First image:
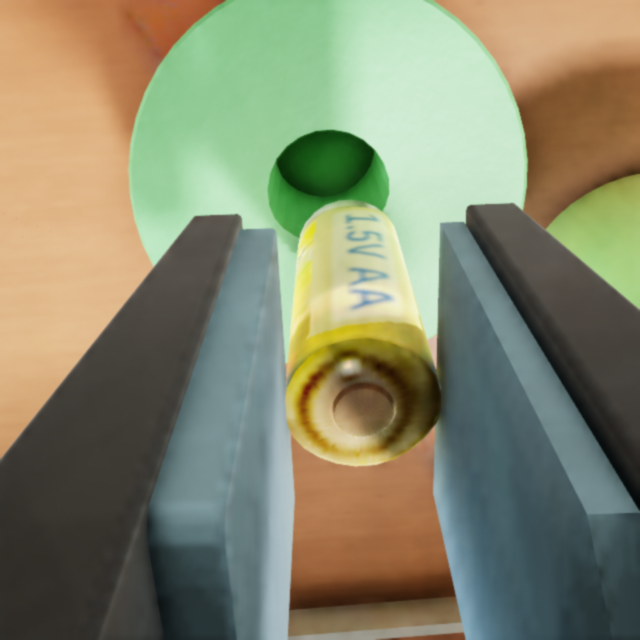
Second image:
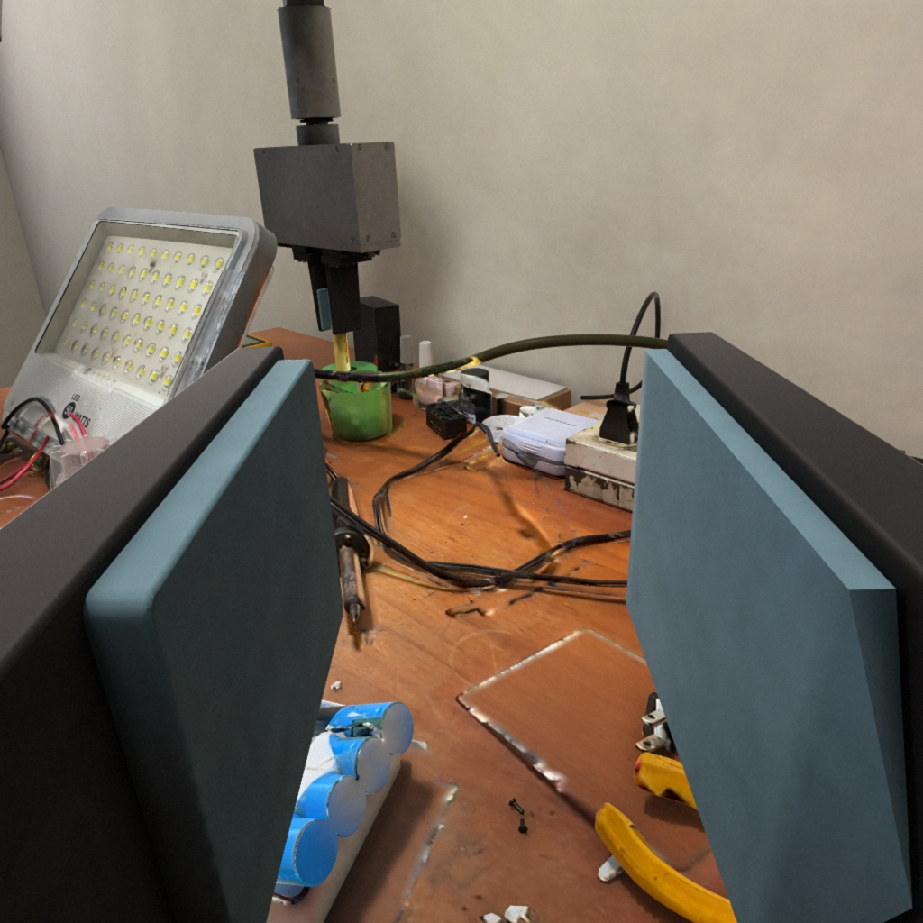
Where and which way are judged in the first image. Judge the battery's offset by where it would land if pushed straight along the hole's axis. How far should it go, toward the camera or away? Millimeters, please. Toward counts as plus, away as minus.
+8.0 mm
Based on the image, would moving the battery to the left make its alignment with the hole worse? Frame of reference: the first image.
No
